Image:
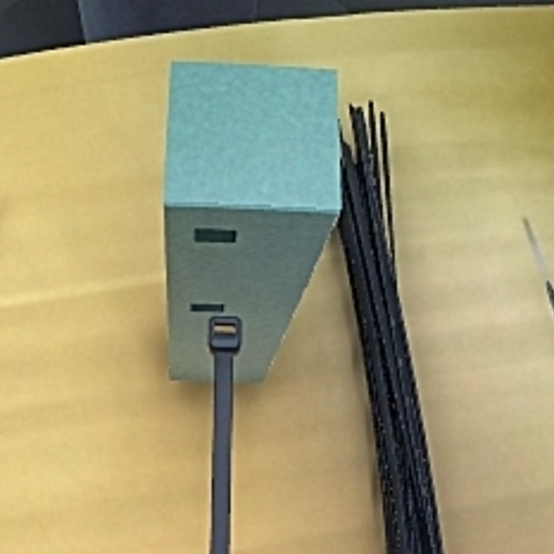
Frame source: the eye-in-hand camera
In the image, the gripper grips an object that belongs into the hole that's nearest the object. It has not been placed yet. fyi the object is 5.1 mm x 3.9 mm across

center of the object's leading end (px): [224, 319]
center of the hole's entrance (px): [215, 235]
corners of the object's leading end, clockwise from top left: [208, 314], [241, 315], [240, 324], [208, 323]
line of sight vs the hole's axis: 68°
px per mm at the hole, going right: 6.1
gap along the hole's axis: 15.3 mm
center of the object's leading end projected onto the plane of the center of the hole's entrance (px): [227, 228]
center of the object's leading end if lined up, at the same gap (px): [212, 325]

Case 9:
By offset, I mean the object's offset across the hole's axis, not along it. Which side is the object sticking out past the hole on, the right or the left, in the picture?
right

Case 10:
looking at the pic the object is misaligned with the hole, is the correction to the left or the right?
to the left

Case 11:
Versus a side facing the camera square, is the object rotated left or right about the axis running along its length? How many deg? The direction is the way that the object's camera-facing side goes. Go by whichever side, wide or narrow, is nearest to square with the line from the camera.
Hard to tell from this view: probably between 13° left and 21° right. A closer look or another angle would help.

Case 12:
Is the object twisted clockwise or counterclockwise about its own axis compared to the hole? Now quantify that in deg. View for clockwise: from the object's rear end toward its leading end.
Can't tell exactly from this view: somewhere between 21° clockwise and 13° counterclockwise. I'd look again from closer, or from another side.

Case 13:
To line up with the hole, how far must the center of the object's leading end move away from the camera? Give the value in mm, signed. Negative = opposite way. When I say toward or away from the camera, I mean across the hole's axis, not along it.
3.6

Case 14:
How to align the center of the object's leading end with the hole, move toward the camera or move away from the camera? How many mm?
away, 3.6 mm

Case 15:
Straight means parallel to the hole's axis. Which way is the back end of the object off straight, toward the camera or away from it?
Toward the camera, by 6°.
